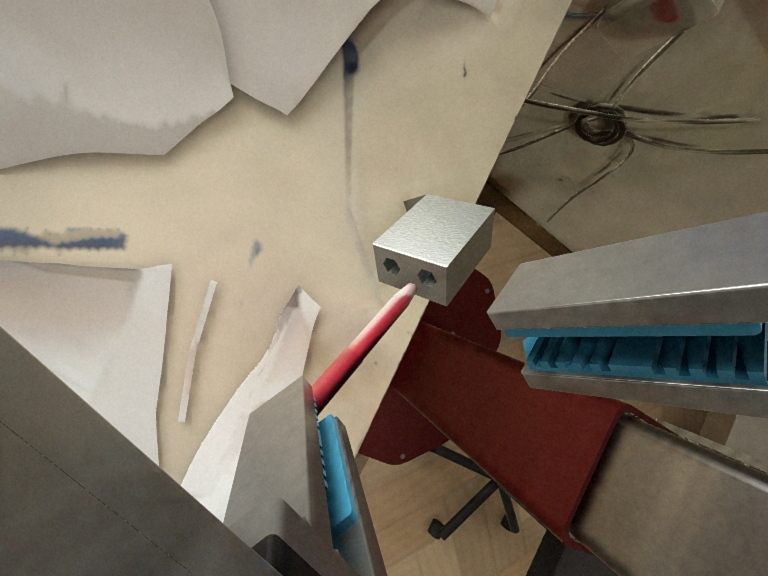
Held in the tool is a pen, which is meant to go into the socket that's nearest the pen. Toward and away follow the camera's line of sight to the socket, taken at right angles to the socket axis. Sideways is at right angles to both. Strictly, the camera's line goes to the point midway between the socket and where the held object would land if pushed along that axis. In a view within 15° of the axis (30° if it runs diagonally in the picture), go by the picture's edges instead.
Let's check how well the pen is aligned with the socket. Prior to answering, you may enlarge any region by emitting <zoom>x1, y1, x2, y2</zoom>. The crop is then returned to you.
<zoom>360, 230, 460, 330</zoom>
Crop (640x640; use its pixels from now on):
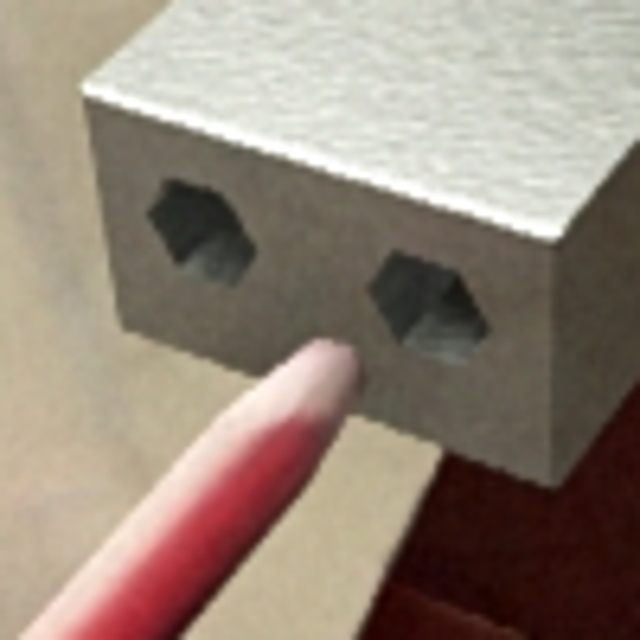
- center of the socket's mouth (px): (427, 309)
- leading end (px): (355, 347)
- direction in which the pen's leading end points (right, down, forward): [0.56, -0.59, 0.58]
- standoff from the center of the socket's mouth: 2.1 mm
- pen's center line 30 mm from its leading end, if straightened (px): (137, 598)
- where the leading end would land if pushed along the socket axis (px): (369, 331)
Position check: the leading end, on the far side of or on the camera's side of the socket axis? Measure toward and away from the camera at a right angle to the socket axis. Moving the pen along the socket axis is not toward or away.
far side
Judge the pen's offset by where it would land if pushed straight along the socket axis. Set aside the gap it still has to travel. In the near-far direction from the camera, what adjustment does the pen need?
Move it nearer the camera.
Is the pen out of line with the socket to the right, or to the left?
left
